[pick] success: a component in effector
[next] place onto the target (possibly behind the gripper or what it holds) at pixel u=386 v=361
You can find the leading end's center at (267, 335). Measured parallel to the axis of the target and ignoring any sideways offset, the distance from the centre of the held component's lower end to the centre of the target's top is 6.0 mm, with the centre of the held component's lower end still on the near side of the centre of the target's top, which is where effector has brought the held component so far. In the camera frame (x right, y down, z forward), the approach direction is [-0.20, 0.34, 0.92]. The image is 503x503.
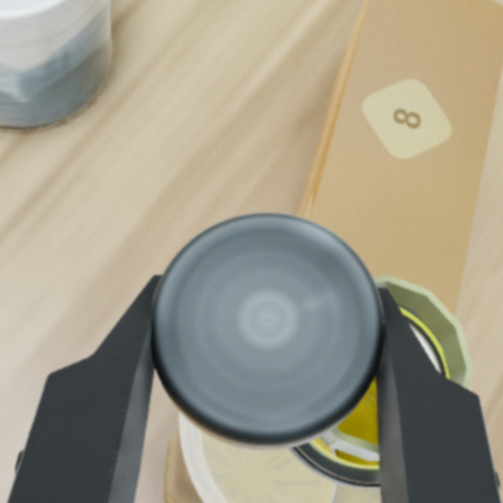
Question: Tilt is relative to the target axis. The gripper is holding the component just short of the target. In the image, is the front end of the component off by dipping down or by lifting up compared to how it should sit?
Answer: up

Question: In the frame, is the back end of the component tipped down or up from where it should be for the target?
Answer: down

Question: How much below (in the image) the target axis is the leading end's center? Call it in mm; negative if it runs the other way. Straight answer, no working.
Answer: -2.5

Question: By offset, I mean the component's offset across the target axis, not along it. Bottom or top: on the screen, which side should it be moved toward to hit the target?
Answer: bottom

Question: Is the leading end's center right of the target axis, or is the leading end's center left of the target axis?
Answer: Left

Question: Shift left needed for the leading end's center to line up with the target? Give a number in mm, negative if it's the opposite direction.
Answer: -24.0

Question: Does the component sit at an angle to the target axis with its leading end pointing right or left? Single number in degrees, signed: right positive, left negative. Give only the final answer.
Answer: 8

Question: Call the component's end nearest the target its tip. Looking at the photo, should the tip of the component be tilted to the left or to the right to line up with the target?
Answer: To the left.
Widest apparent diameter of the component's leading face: 226 px
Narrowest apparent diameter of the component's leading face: 221 px
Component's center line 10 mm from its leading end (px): (267, 323)
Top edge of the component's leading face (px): (269, 228)
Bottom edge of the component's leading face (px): (264, 450)
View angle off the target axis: 21 degrees
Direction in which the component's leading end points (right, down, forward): [-0.06, 0.29, 0.96]
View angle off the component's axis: 12 degrees
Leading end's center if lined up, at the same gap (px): (395, 354)
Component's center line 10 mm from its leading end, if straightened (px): (275, 320)
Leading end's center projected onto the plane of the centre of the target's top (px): (262, 343)
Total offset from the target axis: 24.2 mm
